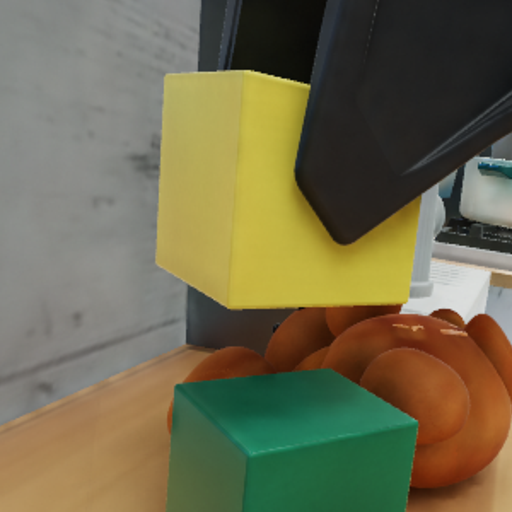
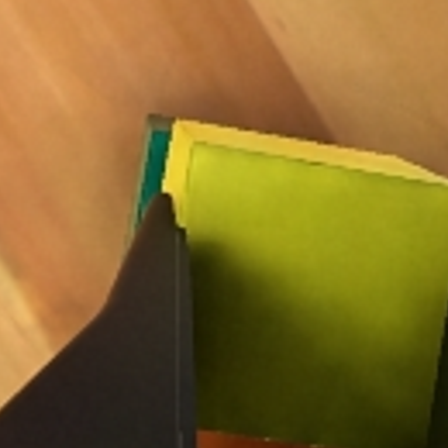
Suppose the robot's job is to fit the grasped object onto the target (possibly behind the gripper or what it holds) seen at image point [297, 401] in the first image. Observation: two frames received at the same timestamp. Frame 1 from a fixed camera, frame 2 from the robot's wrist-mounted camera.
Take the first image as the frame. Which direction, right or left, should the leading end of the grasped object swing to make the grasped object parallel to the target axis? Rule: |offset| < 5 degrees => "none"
none
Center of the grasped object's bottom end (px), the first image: [281, 285]
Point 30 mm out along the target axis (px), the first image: [317, 222]
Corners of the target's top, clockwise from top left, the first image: [172, 382], [330, 366], [422, 421], [248, 454]
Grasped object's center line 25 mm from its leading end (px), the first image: [296, 122]
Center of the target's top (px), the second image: [234, 246]
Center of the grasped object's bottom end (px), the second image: [268, 247]
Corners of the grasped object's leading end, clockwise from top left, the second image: [174, 117], [399, 156], [360, 375], [133, 340]
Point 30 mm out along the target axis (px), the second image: [262, 299]
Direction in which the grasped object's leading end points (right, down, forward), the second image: [-0.10, 0.00, 0.99]
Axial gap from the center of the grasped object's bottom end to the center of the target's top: 19.6 mm
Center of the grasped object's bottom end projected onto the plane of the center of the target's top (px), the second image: [249, 219]
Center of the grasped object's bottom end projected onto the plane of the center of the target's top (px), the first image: [270, 402]
